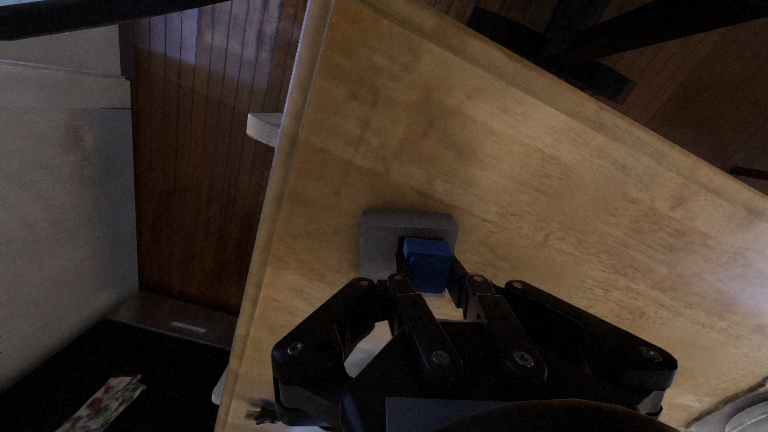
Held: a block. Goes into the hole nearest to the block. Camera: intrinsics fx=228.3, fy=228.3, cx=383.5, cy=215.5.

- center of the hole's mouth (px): (418,255)
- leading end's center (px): (422,257)
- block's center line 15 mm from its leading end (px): (425,269)
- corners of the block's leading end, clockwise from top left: (405,237), (447,241), (438,275), (399,272)
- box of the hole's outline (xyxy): [396, 236, 442, 273]
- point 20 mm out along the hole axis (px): (422,272)
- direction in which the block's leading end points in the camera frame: [0.01, -0.41, 0.91]
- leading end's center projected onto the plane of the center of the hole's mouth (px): (421,252)
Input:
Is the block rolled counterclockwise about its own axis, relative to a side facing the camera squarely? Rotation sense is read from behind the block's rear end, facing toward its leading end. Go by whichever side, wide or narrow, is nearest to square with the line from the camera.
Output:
no
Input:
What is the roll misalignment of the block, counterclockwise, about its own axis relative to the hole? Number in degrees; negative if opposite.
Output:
-4
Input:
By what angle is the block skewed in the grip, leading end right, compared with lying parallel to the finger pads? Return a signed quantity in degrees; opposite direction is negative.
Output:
0
